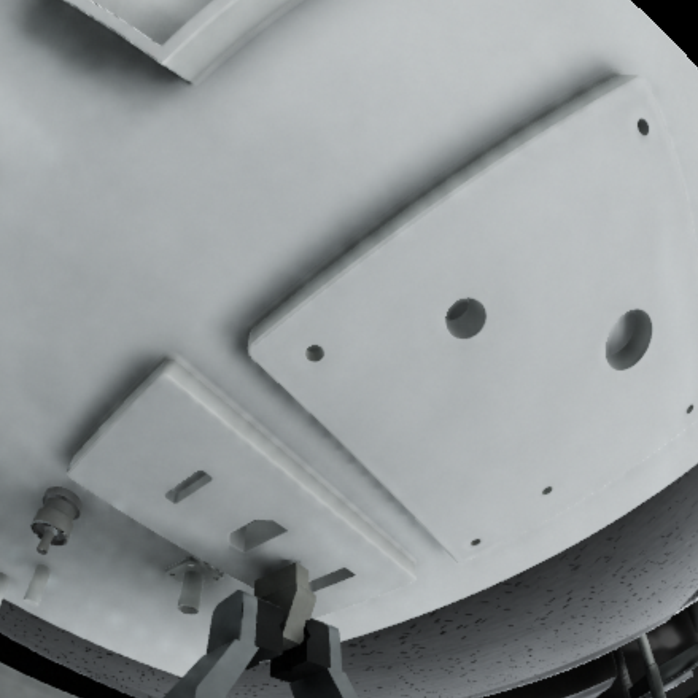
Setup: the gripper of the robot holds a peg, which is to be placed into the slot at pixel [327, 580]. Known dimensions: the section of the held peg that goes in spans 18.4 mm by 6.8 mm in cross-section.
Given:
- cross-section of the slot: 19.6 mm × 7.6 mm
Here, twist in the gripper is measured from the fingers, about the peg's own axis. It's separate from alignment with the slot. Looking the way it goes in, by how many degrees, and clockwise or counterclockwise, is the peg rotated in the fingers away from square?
It's rotated 12° clockwise away from square.
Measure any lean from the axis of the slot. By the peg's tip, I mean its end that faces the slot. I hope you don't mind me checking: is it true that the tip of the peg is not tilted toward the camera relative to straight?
Yes
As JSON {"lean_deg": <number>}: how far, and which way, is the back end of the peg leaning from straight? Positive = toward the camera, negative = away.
{"lean_deg": 3}
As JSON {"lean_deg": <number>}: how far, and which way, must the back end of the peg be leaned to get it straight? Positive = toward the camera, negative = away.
{"lean_deg": -3}
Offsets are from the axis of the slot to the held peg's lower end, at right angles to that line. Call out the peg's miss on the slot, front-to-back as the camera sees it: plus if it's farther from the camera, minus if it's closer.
-8.3 mm
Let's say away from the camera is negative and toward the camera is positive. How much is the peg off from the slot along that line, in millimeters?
+8.3 mm
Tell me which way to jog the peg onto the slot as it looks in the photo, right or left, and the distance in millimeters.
Right, 16.1 millimeters
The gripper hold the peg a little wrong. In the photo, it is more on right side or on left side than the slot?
Left side
